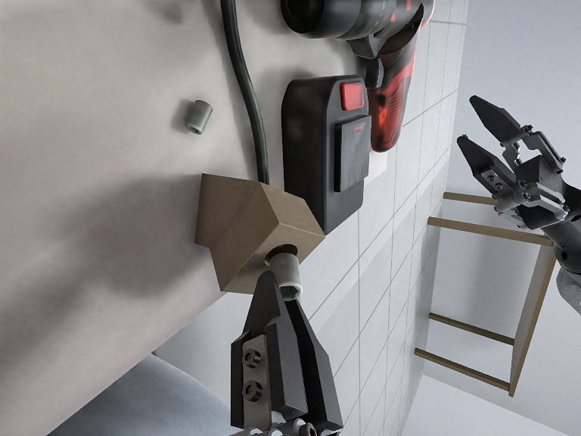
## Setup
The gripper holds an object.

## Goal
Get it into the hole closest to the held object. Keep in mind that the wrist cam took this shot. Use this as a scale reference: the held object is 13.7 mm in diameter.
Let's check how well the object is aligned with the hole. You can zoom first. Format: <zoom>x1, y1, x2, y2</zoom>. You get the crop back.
<zoom>230, 220, 330, 320</zoom>
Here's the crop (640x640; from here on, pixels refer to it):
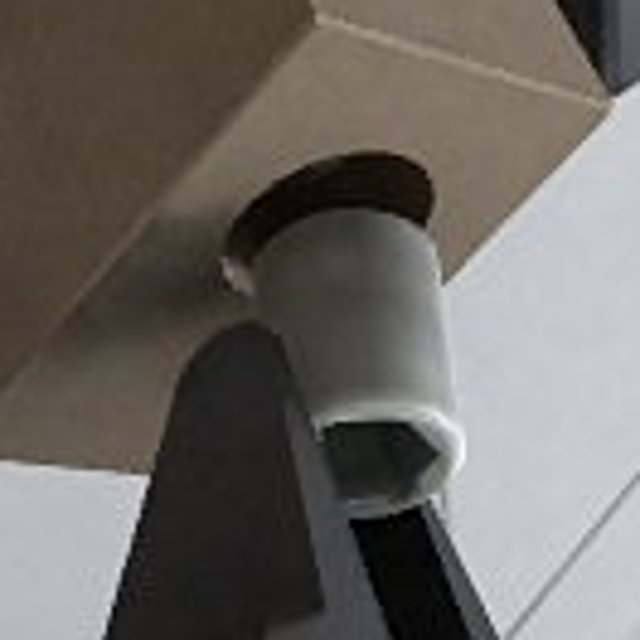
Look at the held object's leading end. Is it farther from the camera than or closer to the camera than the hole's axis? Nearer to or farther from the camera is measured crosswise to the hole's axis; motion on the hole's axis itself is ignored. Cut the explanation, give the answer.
Farther
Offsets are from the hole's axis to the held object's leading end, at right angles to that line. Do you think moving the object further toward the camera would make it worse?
No
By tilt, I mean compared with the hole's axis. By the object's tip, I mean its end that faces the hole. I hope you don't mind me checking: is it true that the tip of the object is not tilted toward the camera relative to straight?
Yes
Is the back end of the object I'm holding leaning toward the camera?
Yes.
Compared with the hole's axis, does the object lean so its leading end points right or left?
Right
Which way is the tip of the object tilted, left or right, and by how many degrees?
Right, 14 degrees
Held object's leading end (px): (345, 264)
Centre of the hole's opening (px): (329, 228)
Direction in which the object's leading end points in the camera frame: [-0.09, -0.67, 0.73]
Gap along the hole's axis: 2.3 mm
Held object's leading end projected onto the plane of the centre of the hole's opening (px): (334, 240)
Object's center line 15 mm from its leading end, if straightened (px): (418, 430)
